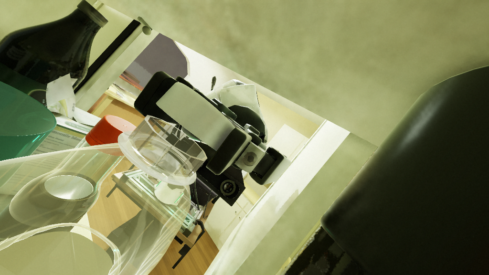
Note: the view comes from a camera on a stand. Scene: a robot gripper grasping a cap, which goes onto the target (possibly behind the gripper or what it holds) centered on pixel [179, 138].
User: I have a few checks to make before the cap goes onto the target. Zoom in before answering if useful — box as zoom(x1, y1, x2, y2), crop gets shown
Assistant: zoom(120, 70, 240, 190)
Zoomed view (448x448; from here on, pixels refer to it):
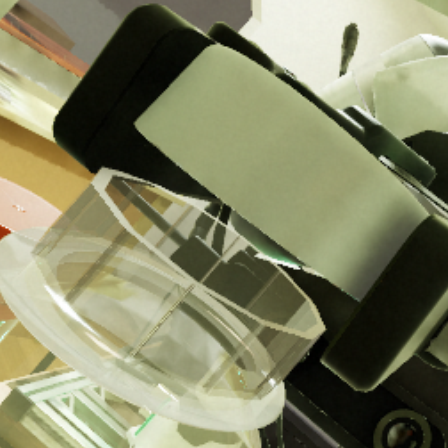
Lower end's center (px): [271, 227]
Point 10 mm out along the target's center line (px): [271, 197]
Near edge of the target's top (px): [193, 283]
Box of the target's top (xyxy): [93, 168, 324, 338]

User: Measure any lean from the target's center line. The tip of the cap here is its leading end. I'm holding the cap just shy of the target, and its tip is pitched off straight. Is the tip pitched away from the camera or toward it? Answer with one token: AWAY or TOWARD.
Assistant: TOWARD

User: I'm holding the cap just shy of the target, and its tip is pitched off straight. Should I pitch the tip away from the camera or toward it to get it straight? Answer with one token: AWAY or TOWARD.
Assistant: AWAY
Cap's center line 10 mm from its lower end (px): [317, 172]
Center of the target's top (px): [222, 253]
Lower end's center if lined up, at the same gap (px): [254, 216]
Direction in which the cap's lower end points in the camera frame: [-0.61, 0.78, -0.14]
